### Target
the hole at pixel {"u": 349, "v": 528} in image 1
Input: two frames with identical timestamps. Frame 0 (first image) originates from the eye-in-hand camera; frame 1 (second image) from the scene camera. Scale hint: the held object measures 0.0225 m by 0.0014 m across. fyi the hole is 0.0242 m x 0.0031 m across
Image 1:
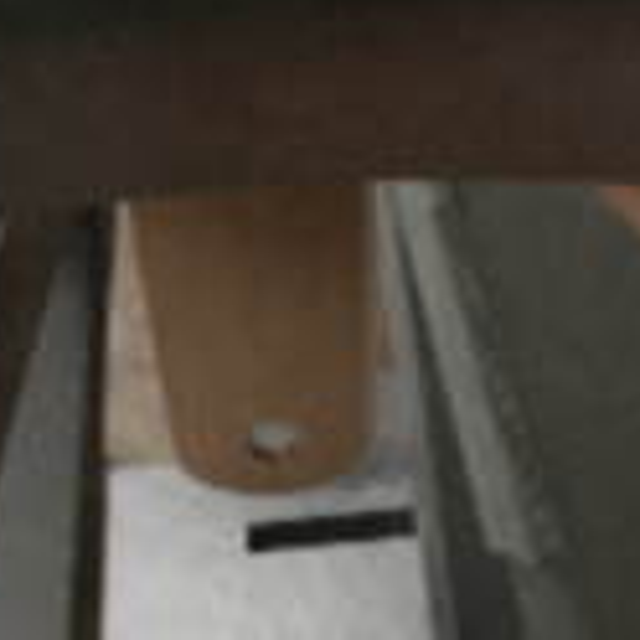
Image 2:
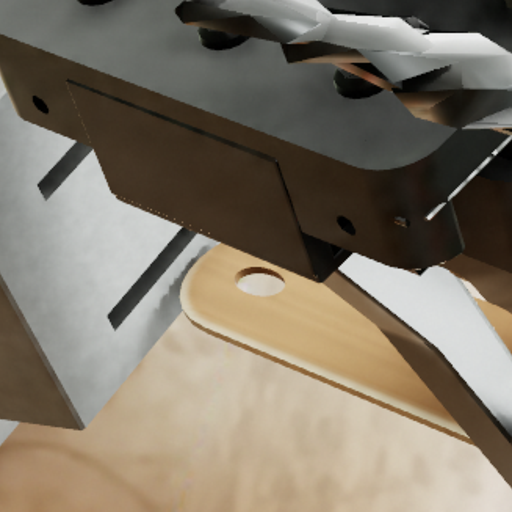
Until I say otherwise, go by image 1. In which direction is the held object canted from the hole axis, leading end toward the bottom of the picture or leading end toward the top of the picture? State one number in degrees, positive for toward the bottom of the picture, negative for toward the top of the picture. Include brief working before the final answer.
Leading end at (279,489)
50 mm back along its center line: (257,251)
If it were straight, that would be at (158,320)
The difference has a component of 65.5 px toward the top of the picture
At about 10.7 px/mm, that's 65.5 / 10.7 = 6.1 mm
Its rear end leans asin(6.1 / 50) = 7° that way, so its leading end points toward the bottom of the picture
=> 7
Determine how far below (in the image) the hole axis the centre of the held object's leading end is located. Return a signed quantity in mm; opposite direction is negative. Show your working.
Leading end at (279,489), hole at (349,528)
Gap along the axis ≈ 1.5 mm
Pushed straight in, it lands at (282,493)
Its miss has a component of 39.6 px toward the top of the picture
Scale that way ≈ 9.61 px/mm
Offset = 39.6 / 9.61 = 4.1 mm
=> -4.1
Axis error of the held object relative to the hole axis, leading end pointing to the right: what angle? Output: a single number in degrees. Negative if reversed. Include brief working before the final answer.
Leading end at (279,489)
50 mm back along its center line: (257,251)
If it were straight, that would be at (158,320)
The difference has a component of 94.9 px to the right
At about 10.46 px/mm, that's 94.9 / 10.46 = 9.1 mm
Its rear end leans asin(9.1 / 50) = 10° that way, so its leading end points to the left
=> -10
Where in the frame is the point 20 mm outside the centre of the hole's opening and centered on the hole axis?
(313,472)
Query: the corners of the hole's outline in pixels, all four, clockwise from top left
(246,524), (453,502), (457,532), (247,553)
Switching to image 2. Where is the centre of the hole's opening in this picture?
(155,271)
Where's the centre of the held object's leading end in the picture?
(201,261)
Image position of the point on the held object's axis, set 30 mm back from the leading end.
(342,317)
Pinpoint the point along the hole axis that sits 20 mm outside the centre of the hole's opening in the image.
(257,280)
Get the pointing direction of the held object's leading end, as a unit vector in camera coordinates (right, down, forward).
[-0.72, -0.28, 0.63]
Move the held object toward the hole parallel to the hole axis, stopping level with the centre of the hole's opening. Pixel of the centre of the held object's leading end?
(193,260)
